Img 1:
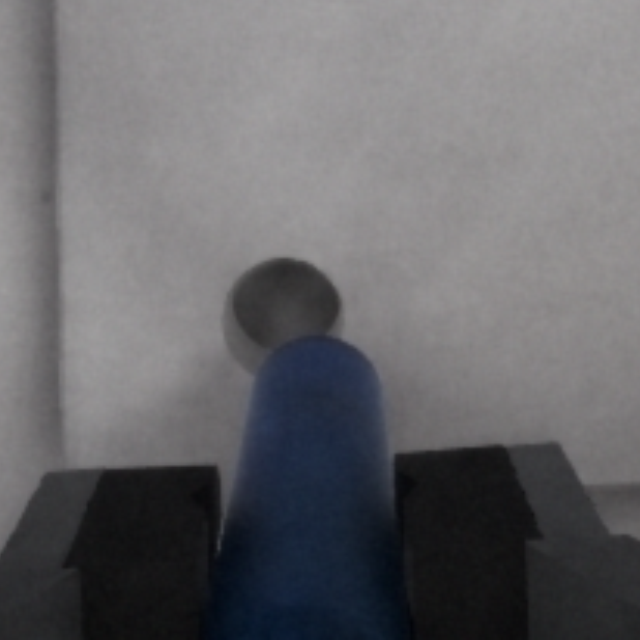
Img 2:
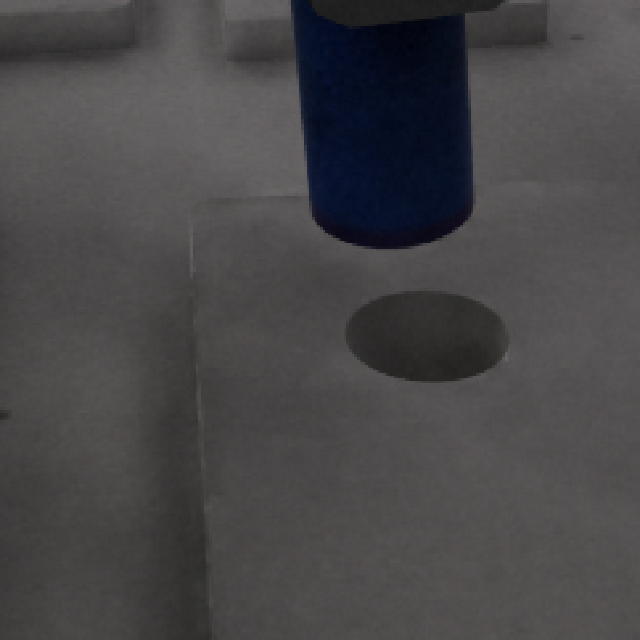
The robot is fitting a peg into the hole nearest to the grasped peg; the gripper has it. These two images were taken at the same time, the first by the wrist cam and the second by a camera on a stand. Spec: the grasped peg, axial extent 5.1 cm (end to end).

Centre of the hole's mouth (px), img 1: (283, 320)
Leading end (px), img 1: (316, 400)
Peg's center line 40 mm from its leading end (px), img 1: (308, 618)
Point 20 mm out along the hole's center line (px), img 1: (272, 367)
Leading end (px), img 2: (392, 208)
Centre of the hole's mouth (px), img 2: (426, 333)
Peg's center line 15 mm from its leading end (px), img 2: (382, 72)
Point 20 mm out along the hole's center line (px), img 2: (430, 169)
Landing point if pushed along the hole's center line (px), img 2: (391, 364)
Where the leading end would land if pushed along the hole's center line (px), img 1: (320, 351)
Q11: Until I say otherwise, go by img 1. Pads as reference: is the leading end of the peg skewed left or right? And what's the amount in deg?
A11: Right, 1°
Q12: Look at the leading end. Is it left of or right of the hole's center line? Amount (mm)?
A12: Right, 5.8 mm
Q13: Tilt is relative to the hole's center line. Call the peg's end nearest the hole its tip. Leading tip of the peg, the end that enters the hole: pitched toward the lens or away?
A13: Toward the lens
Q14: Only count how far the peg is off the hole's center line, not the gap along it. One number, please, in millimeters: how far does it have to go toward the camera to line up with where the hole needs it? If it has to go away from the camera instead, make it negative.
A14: +3.4 mm
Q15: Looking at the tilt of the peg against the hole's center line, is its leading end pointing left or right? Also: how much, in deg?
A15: Left, 1°
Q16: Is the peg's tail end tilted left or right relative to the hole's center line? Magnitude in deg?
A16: Right, 1°
